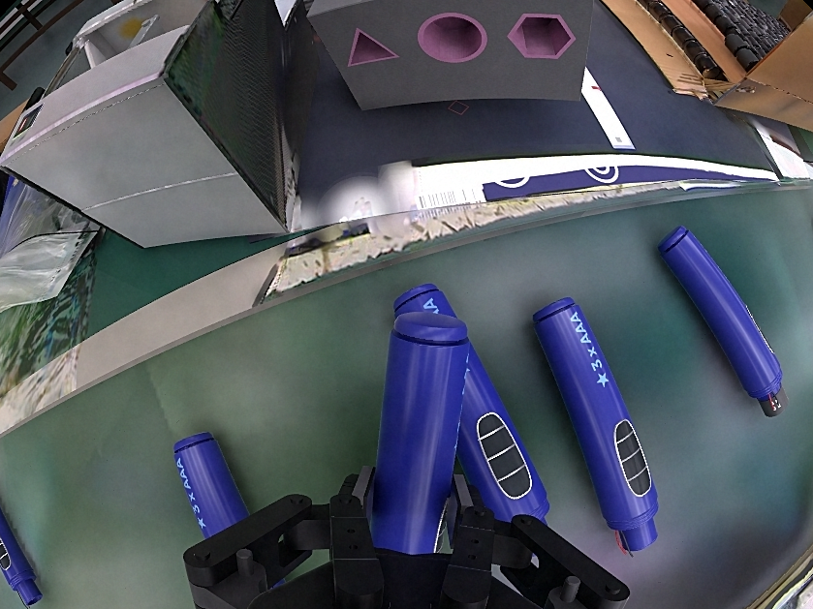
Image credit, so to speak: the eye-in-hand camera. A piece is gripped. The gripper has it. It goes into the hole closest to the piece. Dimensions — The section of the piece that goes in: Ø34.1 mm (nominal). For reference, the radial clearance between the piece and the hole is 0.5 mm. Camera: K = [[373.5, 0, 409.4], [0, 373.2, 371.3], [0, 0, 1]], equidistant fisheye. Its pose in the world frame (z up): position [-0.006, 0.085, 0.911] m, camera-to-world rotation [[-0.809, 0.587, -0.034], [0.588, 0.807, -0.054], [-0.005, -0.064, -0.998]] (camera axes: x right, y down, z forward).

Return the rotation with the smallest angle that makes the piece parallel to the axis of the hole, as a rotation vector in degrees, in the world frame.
[18, -15, 2]

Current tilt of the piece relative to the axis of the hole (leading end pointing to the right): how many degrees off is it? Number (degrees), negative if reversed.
2.8

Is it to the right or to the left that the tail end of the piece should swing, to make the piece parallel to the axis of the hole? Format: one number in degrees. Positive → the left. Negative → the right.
-2.8

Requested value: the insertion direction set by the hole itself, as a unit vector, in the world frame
[-0.65, -0.76, 0.00]

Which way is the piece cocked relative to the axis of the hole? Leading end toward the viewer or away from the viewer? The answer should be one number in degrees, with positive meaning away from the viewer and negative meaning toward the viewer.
-23.2

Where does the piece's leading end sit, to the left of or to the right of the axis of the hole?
left

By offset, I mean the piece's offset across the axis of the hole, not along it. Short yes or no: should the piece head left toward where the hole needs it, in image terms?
No
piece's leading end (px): (432, 317)
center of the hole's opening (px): (452, 38)
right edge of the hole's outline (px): (481, 41)
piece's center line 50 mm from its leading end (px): (419, 429)
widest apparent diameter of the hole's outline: 59 px
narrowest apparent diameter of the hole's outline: 42 px
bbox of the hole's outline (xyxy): [422, 16, 481, 59]
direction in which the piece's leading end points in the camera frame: [0.09, -0.94, -0.34]
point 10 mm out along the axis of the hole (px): (452, 47)
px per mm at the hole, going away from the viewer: 1.2
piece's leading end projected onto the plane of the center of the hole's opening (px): (446, 38)
